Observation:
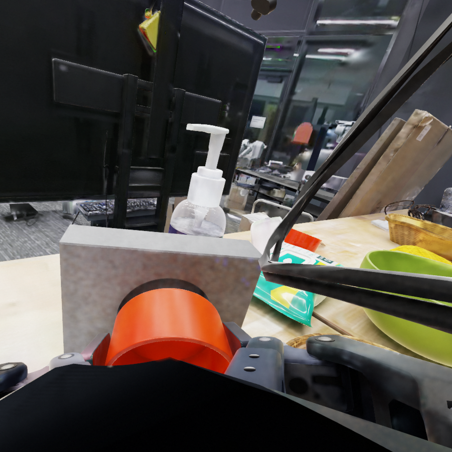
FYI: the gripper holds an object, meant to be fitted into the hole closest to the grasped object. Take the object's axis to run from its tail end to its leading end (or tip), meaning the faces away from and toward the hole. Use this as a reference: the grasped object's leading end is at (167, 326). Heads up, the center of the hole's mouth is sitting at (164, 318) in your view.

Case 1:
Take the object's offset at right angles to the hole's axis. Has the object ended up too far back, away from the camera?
No

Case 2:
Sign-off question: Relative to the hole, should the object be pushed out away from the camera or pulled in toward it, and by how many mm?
Out away from the camera, 9.4 mm

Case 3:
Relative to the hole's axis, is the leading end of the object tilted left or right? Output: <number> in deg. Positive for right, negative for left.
+5

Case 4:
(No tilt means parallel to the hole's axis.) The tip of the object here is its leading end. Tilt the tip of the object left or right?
Left

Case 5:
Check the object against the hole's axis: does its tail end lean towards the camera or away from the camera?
away

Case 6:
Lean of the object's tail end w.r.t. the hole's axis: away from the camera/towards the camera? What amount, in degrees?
away, 4°

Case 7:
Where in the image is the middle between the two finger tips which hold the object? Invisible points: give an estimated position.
(167, 345)

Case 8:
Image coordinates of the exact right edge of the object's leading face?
(219, 321)

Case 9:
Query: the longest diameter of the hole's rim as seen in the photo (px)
96 px

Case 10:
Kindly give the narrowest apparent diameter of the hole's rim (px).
74 px

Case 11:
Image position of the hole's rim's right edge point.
(211, 310)

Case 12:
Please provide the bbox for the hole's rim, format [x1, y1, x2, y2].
[116, 278, 211, 352]

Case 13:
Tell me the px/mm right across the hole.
1.5

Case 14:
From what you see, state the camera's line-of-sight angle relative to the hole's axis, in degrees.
42°

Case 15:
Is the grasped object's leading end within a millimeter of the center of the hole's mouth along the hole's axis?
no

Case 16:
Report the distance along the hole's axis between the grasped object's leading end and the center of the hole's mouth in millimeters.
17.2 mm

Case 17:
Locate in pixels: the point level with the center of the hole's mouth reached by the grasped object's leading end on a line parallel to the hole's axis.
(164, 307)

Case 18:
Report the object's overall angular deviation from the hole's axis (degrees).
7°
